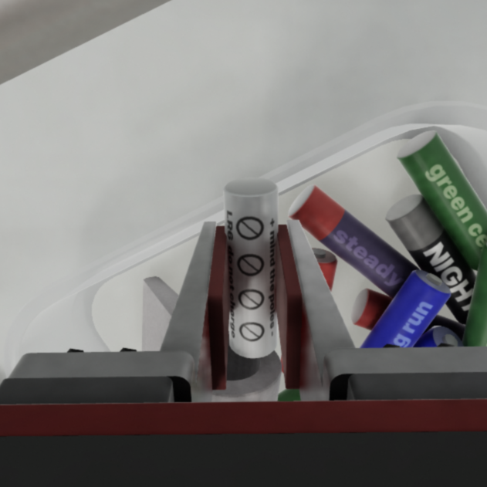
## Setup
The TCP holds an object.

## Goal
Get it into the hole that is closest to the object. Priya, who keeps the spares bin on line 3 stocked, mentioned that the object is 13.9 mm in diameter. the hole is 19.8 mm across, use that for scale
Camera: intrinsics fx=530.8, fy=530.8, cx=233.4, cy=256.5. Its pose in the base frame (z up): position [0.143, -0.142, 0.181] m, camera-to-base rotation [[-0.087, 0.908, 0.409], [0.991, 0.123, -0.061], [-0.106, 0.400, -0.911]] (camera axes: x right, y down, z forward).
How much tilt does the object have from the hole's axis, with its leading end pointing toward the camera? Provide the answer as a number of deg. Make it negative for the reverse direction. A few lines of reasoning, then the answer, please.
Leading end at (253, 349)
50 mm back along its center line: (250, 185)
If it were straight, that would be at (273, 184)
The difference has a component of 2.1 px toward the camera
At about 1.11 px/mm, that's 2.1 / 1.11 = 1.9 mm
Its tail end leans asin(1.9 / 50) = 2° that way, so its leading end points away from the camera
=> -2
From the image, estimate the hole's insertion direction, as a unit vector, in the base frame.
[1.00, 0.00, 0.00]
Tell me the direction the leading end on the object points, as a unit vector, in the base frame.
[0.99, 0.11, -0.04]
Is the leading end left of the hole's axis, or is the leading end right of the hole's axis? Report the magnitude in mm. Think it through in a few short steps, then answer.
Leading end at (253, 349), hole at (227, 359)
Gap along the axis ≈ 4.5 mm
Pushed straight in, it lands at (251, 361)
Its miss has a component of 24.4 px right
Scale that way ≈ 3.37 px/mm
Offset = 24.4 / 3.37 = 7.2 mm
=> right, 7.2 mm
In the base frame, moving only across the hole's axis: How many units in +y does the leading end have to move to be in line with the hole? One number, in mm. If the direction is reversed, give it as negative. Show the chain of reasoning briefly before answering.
Move right ≈ -7.2 mm, along [0.00, 1.00, -0.03]
Move away from the camera ≈ -0.3 mm, along [0.00, -0.03, -1.00]
y: -7.2 × 1.0 + -0.3 × -0.03 = -7.2 mm
=> -7.2
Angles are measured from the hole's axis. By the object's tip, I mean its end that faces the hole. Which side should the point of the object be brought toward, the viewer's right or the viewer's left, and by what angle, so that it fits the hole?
The viewer's left, 7°
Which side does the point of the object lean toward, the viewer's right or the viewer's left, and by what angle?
The viewer's right, 7°
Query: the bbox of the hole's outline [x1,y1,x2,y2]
[194, 340, 260, 380]
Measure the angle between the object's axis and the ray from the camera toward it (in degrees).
54°
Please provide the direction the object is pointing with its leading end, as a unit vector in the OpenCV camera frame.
[0.03, 0.90, 0.44]
